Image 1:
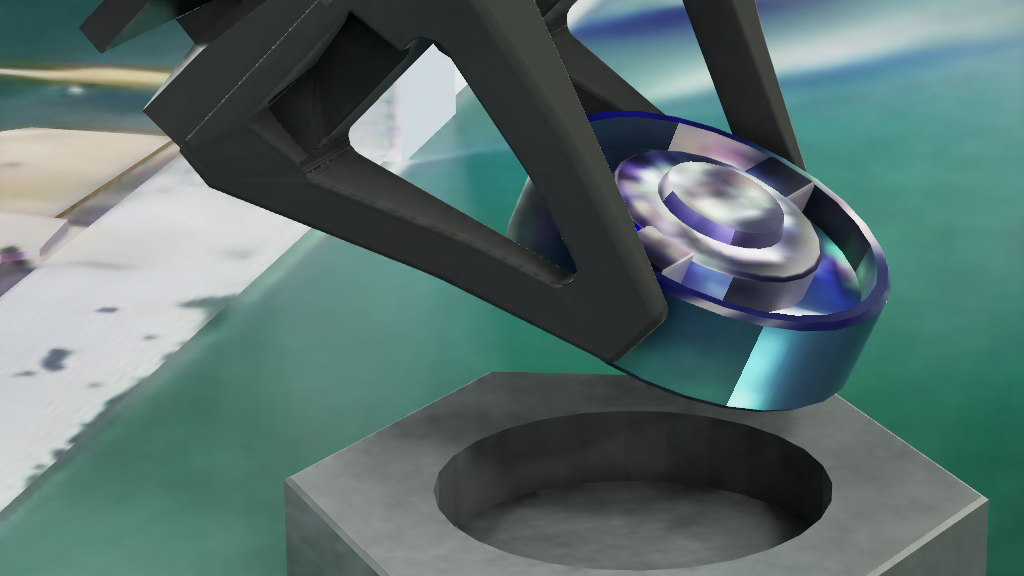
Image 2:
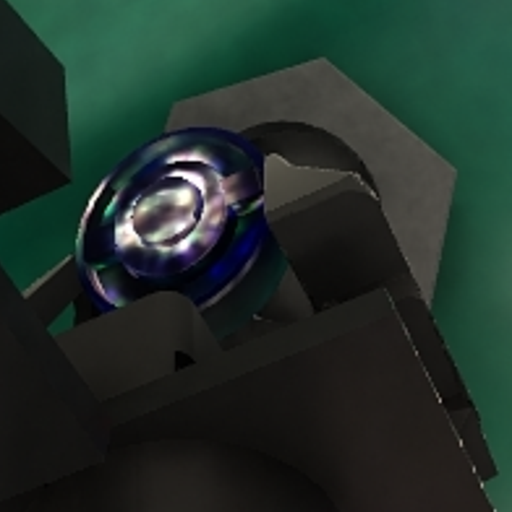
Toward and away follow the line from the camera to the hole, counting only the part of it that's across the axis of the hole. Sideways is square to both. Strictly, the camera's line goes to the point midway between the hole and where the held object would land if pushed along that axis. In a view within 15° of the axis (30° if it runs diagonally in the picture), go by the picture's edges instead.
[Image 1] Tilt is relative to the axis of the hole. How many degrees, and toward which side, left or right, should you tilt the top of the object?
21.1 degrees, left
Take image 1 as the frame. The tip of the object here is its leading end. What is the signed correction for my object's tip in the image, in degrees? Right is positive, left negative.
21.1°
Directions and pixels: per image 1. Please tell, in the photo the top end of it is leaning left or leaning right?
right
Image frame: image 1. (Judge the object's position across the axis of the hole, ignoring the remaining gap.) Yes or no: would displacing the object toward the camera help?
Yes
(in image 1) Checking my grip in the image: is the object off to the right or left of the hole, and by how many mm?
Right, 7.7 mm
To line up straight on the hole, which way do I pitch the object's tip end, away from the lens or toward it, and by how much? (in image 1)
Toward the lens, 9.7°
